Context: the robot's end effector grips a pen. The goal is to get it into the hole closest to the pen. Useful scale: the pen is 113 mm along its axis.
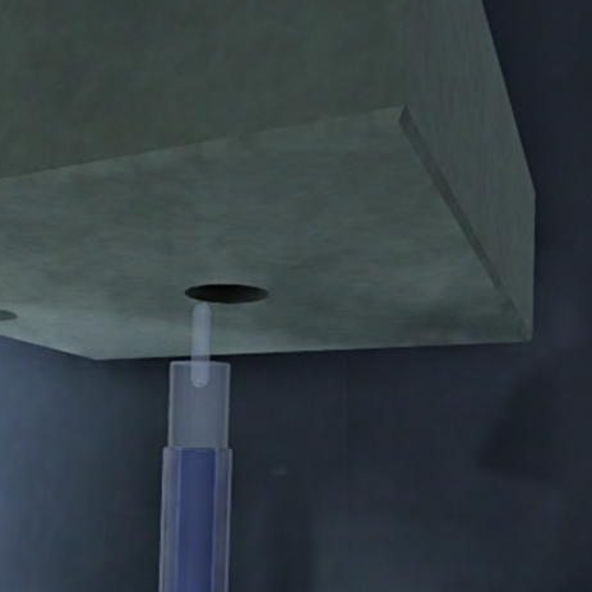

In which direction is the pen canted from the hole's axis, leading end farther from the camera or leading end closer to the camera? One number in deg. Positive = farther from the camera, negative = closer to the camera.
-3.3
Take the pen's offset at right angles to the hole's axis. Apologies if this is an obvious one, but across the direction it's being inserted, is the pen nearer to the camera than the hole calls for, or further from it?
further
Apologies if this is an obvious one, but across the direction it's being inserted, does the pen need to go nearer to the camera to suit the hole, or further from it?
nearer
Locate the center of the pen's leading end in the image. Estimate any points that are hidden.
[202, 302]
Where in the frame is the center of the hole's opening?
[227, 294]
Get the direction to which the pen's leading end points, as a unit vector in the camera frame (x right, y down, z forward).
[0.03, -1.00, -0.01]
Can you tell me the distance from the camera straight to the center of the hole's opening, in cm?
10.2 cm
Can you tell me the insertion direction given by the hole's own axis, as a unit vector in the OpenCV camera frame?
[0.04, -1.00, 0.05]
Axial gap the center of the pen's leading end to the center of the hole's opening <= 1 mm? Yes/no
Yes
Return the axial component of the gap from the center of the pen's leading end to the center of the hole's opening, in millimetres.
0.2
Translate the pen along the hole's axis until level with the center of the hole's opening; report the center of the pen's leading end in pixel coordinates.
[202, 301]
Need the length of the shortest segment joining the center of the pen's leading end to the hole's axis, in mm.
5.3
